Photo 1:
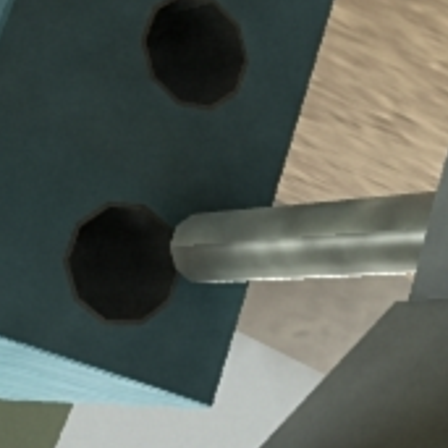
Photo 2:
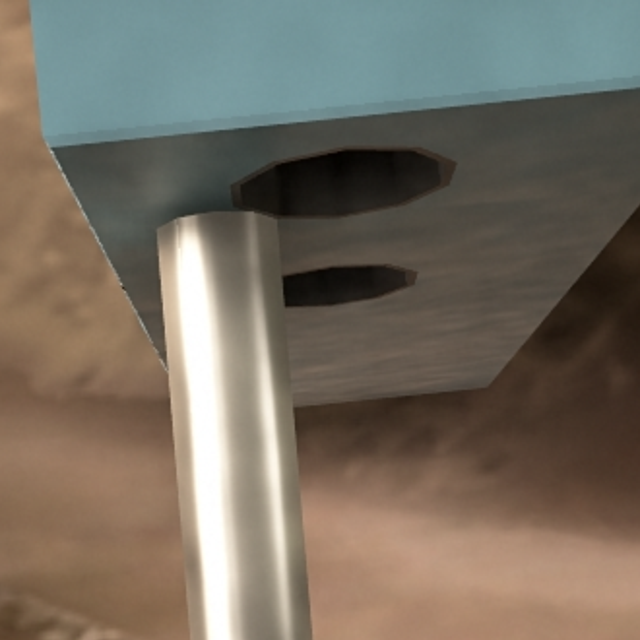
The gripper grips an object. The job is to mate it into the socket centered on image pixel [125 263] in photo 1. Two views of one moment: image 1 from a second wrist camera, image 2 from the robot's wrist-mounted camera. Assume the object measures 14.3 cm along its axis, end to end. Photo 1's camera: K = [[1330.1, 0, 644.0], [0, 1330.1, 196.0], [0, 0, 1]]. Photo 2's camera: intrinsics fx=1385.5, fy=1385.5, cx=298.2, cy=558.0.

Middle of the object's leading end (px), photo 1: (201, 248)
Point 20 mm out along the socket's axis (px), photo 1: (224, 257)
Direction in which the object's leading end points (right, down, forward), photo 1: [-0.81, 0.07, 0.59]
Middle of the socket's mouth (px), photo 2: (342, 185)
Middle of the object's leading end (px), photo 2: (217, 229)
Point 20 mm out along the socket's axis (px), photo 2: (373, 476)
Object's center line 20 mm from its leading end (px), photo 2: (241, 506)
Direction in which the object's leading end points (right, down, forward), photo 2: [-0.08, -1.00, 0.04]
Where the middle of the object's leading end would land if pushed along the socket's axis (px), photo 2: (216, 220)
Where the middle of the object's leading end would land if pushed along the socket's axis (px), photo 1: (198, 248)
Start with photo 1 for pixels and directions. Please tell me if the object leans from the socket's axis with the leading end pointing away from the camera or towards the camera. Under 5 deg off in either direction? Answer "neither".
neither
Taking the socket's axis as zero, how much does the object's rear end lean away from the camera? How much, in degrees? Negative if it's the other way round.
+1
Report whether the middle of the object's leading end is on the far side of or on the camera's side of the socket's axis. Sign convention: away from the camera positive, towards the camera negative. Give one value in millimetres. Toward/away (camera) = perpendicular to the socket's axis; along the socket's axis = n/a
+10.3
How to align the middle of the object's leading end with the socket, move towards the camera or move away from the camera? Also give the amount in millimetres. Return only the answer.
Towards, 10.3 mm
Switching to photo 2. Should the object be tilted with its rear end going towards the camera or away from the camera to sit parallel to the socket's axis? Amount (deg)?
0 deg
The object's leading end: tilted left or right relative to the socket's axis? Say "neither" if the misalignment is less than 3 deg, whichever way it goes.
neither
